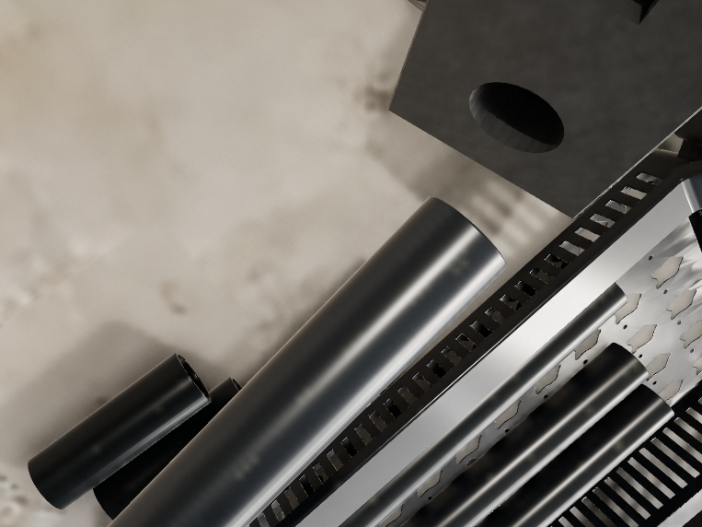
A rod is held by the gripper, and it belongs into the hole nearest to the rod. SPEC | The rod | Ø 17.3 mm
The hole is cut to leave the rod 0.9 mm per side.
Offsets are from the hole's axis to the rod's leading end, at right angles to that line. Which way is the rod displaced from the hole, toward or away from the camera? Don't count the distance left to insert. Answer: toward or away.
toward
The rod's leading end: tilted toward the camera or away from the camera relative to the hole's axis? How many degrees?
toward, 15 degrees
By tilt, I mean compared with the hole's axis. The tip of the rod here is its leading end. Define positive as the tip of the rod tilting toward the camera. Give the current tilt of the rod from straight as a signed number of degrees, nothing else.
15
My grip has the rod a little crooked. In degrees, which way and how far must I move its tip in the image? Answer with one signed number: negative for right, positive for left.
12°
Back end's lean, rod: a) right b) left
b
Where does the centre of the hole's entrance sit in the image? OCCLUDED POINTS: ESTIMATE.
(515, 118)
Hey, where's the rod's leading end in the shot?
(467, 231)
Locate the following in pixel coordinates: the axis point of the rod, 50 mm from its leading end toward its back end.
(261, 440)
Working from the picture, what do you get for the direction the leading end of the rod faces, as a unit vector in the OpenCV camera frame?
[0.69, -0.72, -0.10]
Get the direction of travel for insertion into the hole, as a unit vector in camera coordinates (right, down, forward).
[0.56, -0.80, 0.20]
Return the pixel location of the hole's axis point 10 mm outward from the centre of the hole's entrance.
(489, 159)
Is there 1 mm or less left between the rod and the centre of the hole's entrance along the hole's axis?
no
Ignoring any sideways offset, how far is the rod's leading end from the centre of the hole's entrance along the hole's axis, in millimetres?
30.3 mm
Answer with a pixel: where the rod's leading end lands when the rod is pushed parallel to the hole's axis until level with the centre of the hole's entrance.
(554, 96)
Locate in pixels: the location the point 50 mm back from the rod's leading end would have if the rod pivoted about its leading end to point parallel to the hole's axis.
(305, 484)
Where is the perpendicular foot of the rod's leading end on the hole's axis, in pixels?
(434, 244)
